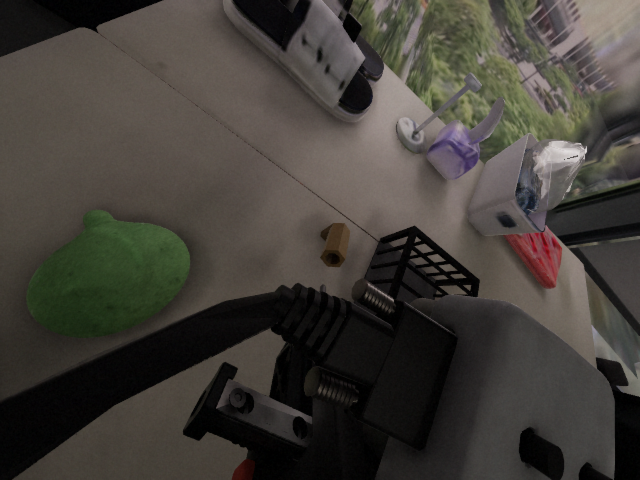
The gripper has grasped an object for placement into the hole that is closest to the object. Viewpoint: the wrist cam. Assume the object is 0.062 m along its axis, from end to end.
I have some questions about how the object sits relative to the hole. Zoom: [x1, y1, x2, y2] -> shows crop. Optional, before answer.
[280, 210, 380, 310]
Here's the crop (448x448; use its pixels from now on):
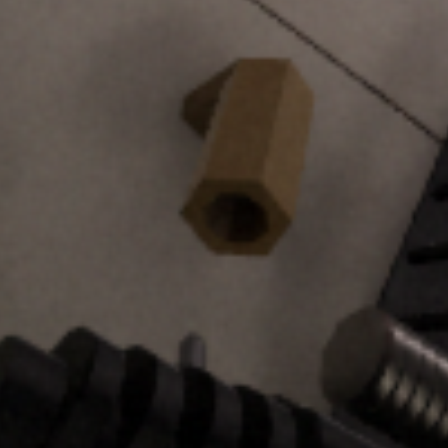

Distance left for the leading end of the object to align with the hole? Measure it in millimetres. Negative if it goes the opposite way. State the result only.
-2

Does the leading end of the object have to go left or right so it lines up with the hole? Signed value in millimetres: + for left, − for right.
-2

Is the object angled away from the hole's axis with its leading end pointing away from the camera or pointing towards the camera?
away

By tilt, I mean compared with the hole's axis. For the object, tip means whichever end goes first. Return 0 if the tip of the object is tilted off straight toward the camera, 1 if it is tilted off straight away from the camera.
1

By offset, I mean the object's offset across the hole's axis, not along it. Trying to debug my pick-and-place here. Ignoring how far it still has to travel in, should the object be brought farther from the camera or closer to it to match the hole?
Closer

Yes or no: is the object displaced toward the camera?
No

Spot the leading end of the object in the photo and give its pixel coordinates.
(194, 339)

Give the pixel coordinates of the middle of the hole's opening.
(235, 219)

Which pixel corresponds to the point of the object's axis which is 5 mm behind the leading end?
(192, 355)

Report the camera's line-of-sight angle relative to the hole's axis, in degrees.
42

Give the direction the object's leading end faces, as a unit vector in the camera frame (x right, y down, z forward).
[0.07, -0.42, 0.90]

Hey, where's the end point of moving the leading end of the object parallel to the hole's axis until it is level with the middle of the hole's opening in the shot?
(223, 228)
